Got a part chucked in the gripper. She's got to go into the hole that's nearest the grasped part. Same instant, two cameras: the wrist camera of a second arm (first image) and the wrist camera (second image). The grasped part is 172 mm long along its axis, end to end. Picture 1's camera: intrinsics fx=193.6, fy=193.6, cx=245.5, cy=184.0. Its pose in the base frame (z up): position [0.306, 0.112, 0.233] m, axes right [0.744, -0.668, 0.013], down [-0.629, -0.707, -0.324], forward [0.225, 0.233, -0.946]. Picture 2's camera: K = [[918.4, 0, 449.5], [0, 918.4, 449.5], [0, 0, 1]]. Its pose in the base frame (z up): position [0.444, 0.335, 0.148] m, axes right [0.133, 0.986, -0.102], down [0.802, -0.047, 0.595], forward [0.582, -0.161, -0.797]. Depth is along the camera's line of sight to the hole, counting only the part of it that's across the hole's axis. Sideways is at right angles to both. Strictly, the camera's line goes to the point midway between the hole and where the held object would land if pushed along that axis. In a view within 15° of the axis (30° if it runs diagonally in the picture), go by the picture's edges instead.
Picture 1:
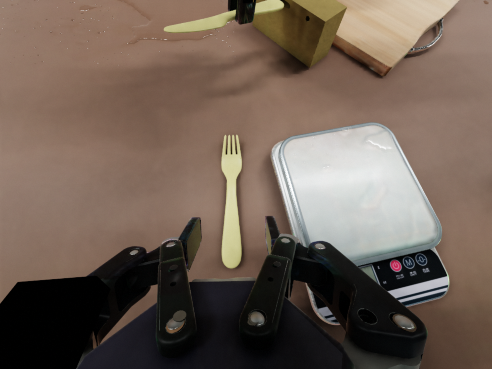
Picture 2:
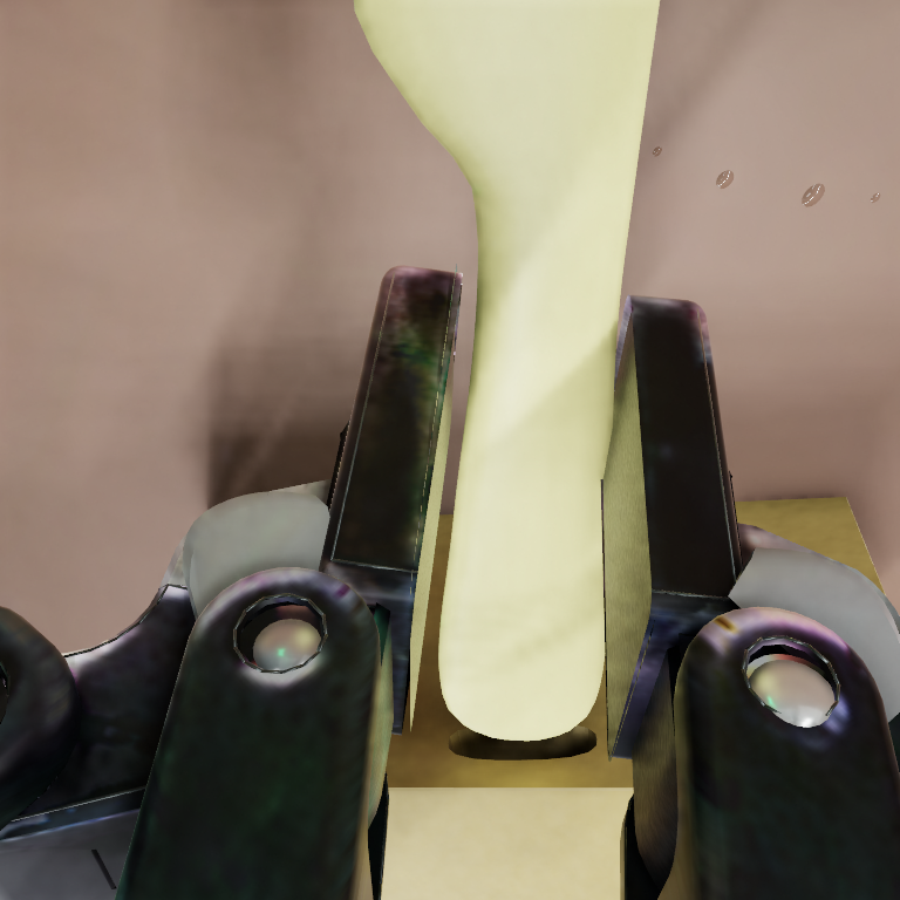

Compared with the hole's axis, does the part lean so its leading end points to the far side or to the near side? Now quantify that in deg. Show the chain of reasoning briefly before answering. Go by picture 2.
If it were straight, the part would be seen about 37° from end-on
It's seen about 29° from end-on
Its tail end leans 37 - 29 = 8° to the near side, so its leading end points to the far side
Final answer: Far side, 8 degrees
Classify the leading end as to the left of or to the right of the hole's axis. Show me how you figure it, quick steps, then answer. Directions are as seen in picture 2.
Leading end at x=514, y=733, hole at x=521, y=741
Gap along the axis ≈ 4.5 mm
Pushed straight in, it lands at x=517, y=750
Its miss has a component of 5.7 px left
Scale that way ≈ 6.3 px/mm
Offset = 5.7 / 6.3 = 0.9 mm
Final answer: Left
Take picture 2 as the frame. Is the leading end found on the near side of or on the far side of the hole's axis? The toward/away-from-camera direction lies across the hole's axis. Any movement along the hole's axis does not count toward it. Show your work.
Picture 2: leading end at x=514, y=733, hole at x=521, y=741
Picture 1: leading end at x=282, y=3, hole at x=284, y=3
Let g be the gap along the axis, d the offset away from picture 2's camera, and s the offset to the right in picture 2
s ≈ -0.9 mm
In picture 2 it looks 1.3 mm out along the axis: 0.59 g + 0.8 d = 1.3
In picture 1 it looks -1.0 mm across the axis (down is positive): 0.86 d - 0.51 s = -1.0
Solving: g = 4.5 mm, d = -1.7 mm
Final answer: Near side
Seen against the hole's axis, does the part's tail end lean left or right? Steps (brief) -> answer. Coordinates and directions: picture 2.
Leading end at x=514, y=733
50 mm back along its center line: x=534, y=519
If it were straight, that would be at x=477, y=481
The difference has a component of 49.9 px right
At about 8.31 px/mm, that's 49.9 / 8.31 = 6.0 mm
Its tail end leans asin(6.0 / 50) = 7° that way, so its leading end points left
Final answer: Right
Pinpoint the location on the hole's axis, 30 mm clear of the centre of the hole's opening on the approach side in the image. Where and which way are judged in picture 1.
x=268, y=12
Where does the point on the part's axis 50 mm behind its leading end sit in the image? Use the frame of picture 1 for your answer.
x=253, y=10
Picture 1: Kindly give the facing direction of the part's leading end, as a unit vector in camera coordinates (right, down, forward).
[0.82, -0.47, 0.31]
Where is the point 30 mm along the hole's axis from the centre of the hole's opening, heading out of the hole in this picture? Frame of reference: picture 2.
x=503, y=609
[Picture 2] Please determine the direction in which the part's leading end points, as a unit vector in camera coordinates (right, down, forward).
[0.00, 0.72, 0.70]
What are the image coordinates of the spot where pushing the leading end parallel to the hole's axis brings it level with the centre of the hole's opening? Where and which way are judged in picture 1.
x=284, y=1
